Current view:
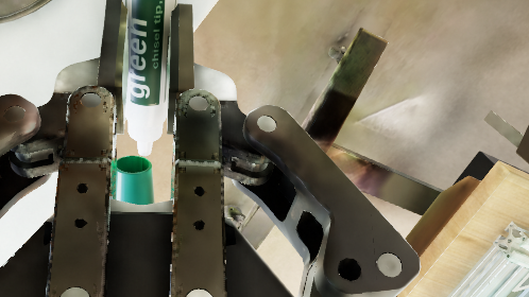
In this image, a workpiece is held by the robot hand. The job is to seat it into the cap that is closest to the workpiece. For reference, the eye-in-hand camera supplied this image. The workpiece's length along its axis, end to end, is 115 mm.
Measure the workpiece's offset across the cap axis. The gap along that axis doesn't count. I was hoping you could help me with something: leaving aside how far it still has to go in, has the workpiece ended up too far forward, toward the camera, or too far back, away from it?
back
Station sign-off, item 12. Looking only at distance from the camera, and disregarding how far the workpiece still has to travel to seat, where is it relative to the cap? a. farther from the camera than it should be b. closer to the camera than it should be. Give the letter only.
a
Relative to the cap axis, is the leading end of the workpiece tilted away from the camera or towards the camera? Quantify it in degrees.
away, 13°
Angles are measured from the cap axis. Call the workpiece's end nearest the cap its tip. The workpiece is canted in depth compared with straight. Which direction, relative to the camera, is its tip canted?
Away from the camera
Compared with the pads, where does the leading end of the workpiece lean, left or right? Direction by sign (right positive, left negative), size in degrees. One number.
0
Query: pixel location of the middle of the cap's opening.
(132, 164)
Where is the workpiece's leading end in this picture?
(144, 155)
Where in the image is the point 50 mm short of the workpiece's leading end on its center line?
(148, 43)
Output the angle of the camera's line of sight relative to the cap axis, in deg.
60°
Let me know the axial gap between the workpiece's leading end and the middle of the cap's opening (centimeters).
0.29 cm
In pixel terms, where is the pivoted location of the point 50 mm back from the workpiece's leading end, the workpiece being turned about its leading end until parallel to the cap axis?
(146, 29)
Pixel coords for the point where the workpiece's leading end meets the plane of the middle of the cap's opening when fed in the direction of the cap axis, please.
(144, 162)
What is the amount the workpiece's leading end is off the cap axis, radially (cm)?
0.49 cm
